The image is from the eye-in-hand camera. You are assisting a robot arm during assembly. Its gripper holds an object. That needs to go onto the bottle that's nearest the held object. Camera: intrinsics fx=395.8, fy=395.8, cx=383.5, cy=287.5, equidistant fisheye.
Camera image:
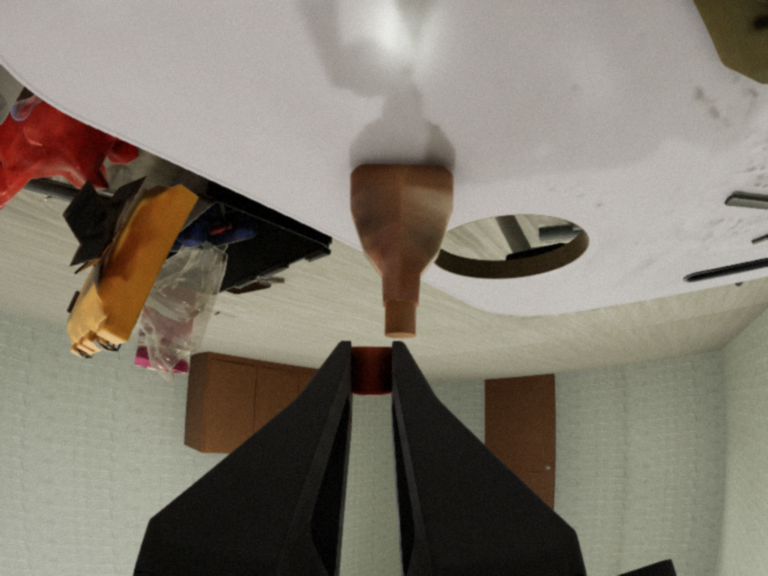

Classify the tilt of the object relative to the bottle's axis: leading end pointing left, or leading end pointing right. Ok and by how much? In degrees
left, 1°
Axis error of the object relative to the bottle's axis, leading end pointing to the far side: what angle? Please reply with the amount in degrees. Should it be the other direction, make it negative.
-8
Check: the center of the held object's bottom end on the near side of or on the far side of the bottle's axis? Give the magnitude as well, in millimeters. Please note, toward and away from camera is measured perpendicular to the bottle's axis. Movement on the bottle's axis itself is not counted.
near side, 2.4 mm
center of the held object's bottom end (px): [371, 346]
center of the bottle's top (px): [400, 335]
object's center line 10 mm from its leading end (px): [371, 381]
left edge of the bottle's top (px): [384, 335]
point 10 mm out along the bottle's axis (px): [399, 369]
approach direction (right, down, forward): [0.02, -0.95, 0.30]
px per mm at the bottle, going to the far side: 0.7
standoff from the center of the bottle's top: 3.8 mm
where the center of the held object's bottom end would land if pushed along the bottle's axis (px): [372, 333]
